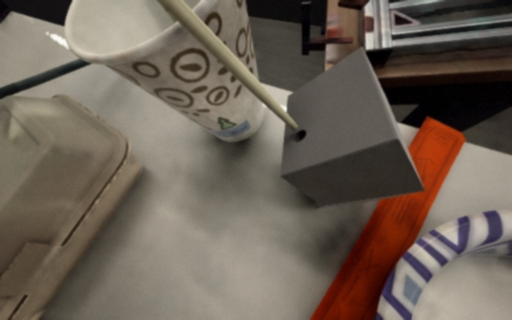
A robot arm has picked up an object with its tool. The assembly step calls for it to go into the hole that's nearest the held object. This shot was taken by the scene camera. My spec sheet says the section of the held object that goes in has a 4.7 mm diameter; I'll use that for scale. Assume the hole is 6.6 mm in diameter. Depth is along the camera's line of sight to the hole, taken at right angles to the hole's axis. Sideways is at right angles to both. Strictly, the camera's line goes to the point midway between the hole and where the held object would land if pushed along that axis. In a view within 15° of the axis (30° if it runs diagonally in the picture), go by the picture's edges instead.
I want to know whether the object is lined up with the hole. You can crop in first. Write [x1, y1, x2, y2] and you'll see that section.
[240, 100, 340, 200]
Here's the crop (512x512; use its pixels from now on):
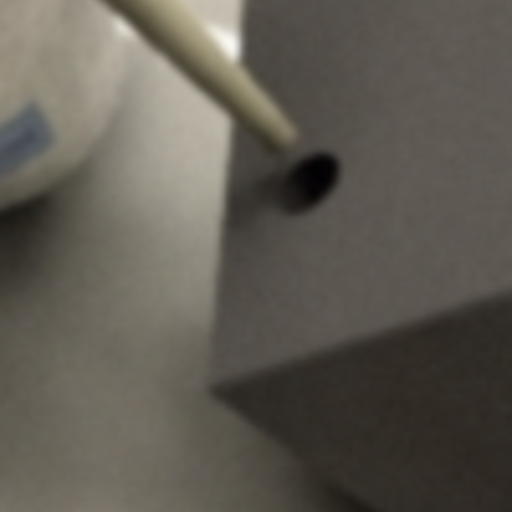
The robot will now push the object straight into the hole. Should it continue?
Not yet. Shift the object 1.1 mm toward the bottom of the picture and 3.8 mm nearer to the camera. Then push it straight in.
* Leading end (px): (284, 143)
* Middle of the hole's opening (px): (306, 184)
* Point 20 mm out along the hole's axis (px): (158, 38)
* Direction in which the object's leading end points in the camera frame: [0.70, 0.50, 0.52]
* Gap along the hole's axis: 2.1 mm
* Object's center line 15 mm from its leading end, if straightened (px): (178, 36)
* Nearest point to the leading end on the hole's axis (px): (292, 170)
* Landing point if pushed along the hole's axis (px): (298, 157)
